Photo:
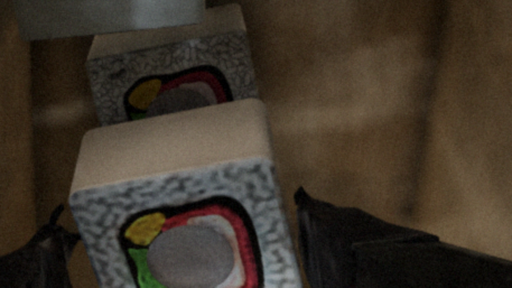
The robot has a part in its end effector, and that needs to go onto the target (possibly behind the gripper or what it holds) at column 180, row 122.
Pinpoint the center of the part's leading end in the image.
[191, 183]
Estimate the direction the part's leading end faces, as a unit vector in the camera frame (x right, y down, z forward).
[0.00, -0.47, 0.88]
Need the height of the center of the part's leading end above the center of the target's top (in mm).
16 mm
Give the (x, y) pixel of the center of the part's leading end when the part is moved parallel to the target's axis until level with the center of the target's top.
[191, 147]
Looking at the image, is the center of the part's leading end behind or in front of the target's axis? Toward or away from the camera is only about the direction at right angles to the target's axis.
Behind
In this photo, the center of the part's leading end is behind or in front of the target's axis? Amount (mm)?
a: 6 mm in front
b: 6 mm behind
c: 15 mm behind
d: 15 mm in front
b
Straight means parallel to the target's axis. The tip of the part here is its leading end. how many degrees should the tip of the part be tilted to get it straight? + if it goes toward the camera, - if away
-8°
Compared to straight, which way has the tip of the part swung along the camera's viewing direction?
Toward the camera
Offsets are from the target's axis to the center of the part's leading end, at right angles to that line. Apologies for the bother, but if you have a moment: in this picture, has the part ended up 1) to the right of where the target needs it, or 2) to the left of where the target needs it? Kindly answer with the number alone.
1
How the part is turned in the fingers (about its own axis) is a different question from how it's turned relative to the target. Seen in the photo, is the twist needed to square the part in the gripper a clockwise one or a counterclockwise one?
It's a clockwise twist.
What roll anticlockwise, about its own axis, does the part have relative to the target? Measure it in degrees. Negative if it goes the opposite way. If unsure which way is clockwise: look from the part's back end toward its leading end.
1
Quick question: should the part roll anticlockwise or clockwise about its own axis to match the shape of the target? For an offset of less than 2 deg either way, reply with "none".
none
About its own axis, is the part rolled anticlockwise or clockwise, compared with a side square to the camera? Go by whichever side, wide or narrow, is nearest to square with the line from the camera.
Anticlockwise
